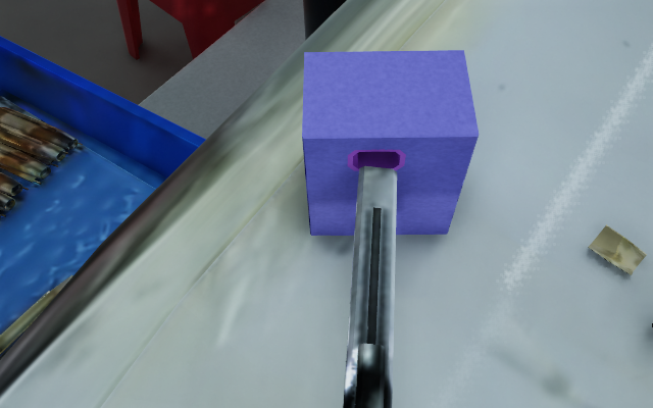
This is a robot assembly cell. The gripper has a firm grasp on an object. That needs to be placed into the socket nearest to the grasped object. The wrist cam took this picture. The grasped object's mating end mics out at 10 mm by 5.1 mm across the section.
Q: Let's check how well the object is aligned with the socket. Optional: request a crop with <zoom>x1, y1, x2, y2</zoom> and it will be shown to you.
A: <zoom>310, 100, 510, 300</zoom>
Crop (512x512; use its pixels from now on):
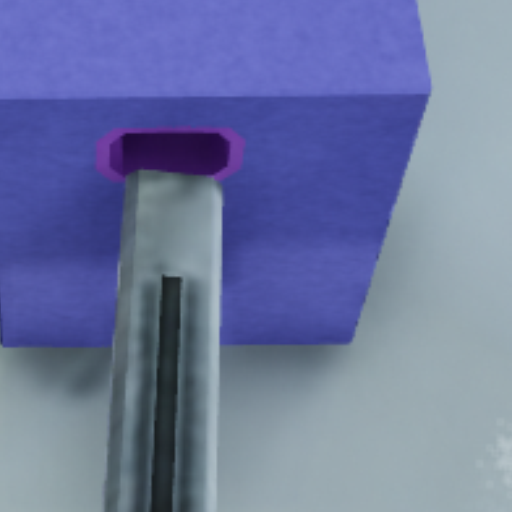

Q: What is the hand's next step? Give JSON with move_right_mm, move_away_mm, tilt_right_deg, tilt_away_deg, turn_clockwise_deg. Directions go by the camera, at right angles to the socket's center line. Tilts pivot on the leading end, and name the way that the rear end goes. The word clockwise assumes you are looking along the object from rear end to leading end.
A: {"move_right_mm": -0.2, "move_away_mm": 1.6, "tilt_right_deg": 5, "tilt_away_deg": 4, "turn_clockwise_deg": -5}

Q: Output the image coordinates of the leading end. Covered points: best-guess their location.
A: [173, 188]

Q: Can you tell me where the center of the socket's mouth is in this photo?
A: [169, 154]

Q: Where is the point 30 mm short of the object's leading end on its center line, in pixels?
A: [161, 440]

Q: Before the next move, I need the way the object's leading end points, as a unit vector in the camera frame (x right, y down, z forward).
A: [0.09, -0.81, 0.58]

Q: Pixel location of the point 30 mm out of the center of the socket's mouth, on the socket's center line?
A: [183, 405]

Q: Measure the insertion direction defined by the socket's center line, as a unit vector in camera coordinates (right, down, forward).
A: [0.00, -0.85, 0.53]

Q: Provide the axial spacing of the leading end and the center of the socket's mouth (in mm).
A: 5.5 mm

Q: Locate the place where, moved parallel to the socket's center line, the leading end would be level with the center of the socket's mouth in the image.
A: [170, 145]
